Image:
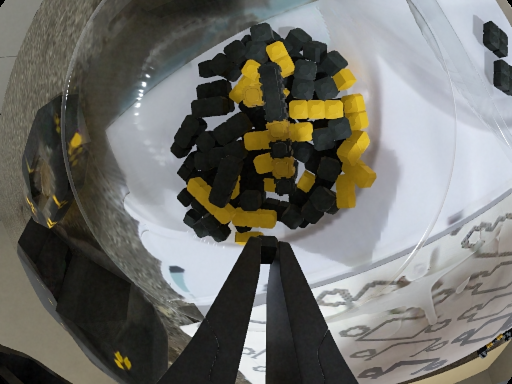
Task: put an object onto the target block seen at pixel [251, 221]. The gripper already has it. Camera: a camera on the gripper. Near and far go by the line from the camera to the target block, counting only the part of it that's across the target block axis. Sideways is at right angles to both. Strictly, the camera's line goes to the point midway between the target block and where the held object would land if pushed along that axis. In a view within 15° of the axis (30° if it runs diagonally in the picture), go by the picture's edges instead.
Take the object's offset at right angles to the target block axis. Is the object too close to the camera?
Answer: Yes.

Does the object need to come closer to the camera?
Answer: No.

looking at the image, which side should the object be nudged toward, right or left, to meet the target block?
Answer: left

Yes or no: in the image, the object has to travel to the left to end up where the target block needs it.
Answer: Yes

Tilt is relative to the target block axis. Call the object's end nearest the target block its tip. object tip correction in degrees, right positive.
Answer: 15
